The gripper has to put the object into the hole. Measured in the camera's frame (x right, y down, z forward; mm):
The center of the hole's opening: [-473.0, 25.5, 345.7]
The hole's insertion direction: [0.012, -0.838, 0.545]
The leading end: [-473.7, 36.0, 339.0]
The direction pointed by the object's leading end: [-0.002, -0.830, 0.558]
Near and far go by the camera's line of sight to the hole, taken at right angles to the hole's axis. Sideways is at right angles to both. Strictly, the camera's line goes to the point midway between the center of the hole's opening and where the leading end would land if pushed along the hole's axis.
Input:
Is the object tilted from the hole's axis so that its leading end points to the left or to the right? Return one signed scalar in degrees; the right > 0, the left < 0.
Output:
0.3
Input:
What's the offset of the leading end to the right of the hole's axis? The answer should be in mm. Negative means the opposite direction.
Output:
-0.2
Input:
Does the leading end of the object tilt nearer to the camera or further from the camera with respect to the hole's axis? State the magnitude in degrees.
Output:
1.2° further
